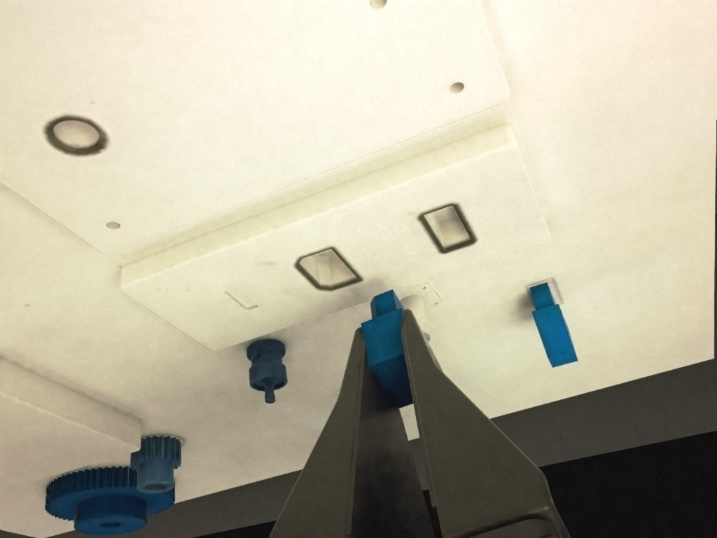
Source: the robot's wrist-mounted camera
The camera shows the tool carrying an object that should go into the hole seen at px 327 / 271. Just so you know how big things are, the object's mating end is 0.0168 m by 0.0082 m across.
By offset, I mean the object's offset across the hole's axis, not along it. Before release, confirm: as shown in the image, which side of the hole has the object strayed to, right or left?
Right

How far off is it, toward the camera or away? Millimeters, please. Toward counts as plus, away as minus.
-8.4 mm

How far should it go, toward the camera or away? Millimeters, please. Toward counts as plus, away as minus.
+8.4 mm

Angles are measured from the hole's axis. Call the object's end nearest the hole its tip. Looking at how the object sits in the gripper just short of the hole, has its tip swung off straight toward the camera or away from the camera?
Its tip has swung 15° away from the camera.

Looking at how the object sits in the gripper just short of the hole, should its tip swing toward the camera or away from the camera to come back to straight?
Its tip should swing 15° toward the camera.

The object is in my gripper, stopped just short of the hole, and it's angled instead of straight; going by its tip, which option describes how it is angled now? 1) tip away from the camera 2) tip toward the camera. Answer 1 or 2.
1
